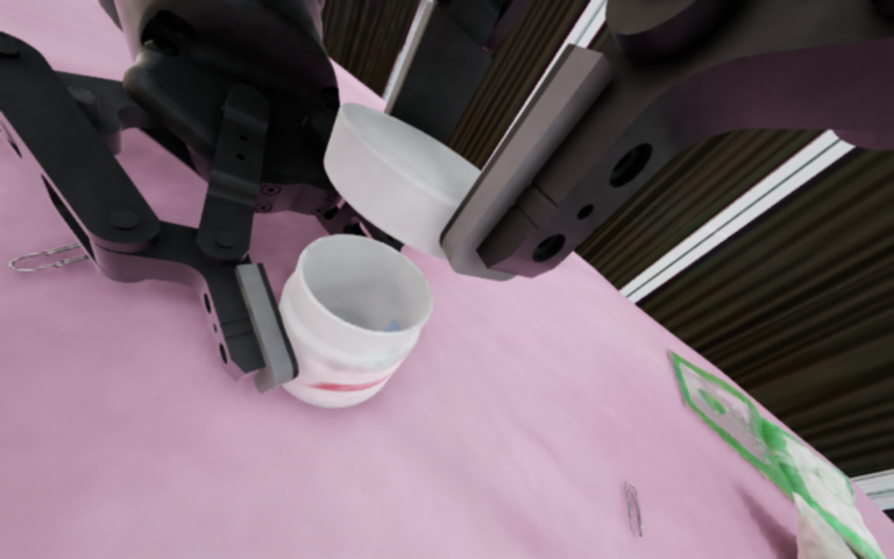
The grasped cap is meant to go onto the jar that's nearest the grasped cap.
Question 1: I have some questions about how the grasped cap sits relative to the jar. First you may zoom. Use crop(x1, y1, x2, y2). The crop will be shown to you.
crop(280, 60, 570, 350)
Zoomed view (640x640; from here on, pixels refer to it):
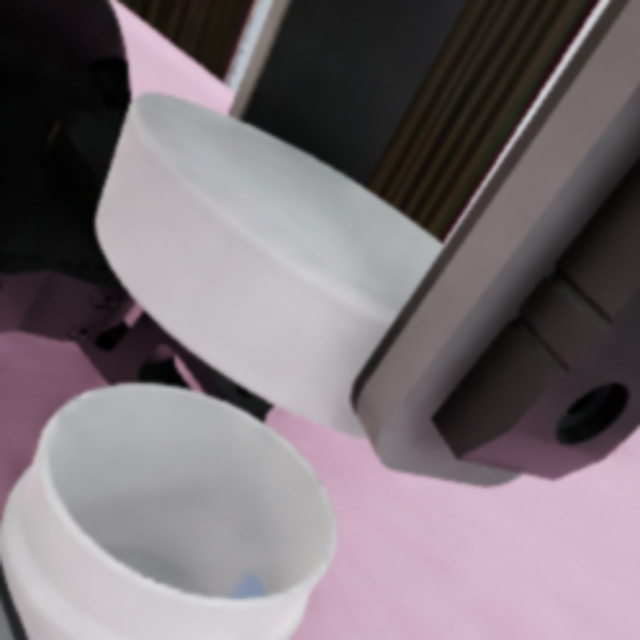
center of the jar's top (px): (208, 478)
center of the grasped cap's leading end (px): (311, 314)
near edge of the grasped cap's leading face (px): (266, 406)
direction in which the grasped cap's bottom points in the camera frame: [-0.51, 0.69, 0.52]
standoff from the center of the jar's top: 0.0294 m
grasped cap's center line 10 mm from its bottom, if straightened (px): (347, 248)
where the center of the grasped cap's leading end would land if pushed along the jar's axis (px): (229, 467)

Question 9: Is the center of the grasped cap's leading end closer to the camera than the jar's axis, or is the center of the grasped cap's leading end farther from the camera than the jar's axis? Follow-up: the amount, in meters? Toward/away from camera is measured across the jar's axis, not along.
farther, 0.0049 m

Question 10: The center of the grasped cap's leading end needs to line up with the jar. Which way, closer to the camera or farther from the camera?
closer

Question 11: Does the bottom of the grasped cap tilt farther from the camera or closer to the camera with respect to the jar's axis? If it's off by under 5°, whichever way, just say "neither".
neither

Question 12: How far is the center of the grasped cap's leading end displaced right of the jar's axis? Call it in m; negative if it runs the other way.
+0.0020

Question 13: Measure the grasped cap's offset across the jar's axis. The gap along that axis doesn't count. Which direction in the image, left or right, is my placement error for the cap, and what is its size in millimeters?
Right, 2.0 mm
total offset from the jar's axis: 0.0053 m
